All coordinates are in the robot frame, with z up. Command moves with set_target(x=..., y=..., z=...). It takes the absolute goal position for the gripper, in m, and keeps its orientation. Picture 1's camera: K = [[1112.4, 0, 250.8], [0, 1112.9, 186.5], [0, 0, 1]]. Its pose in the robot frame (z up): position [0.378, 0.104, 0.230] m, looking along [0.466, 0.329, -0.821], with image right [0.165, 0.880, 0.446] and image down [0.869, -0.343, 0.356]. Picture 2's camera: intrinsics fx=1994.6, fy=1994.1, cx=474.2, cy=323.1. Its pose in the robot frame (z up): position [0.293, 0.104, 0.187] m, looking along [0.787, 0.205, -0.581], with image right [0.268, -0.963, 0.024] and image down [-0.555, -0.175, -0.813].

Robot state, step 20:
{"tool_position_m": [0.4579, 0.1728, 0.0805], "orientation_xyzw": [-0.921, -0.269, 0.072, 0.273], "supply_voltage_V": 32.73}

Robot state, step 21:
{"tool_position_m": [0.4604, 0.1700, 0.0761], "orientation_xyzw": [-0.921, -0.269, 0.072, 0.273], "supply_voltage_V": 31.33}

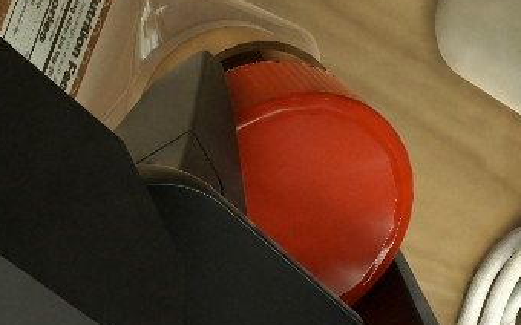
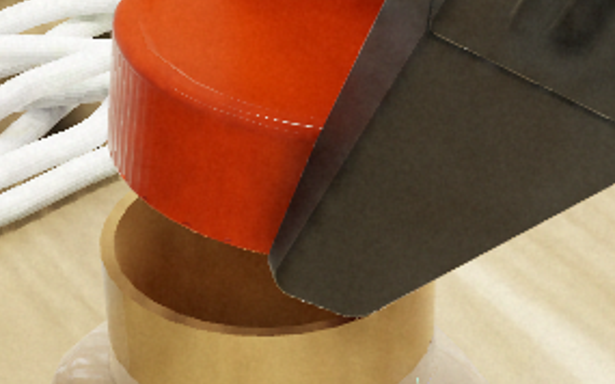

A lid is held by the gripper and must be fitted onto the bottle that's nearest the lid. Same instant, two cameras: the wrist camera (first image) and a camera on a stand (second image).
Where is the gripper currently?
[0.4604, 0.1700, 0.0761]

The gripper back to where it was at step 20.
set_target(x=0.4579, y=0.1728, z=0.0805)

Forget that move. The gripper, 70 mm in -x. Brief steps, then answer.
Now at [0.4604, 0.1700, 0.0761]
Move by [-0.0700, 0.0000, 0.0000]
x: 0.4604 - 0.0700 = 0.3904
y: 0.1700 + 0.0000 = 0.1700
z: 0.0761 + 0.0000 = 0.0761
Final answer: set_target(x=0.3904, y=0.1700, z=0.0761)

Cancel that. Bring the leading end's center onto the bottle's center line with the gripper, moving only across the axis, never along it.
set_target(x=0.4583, y=0.1753, z=0.0761)
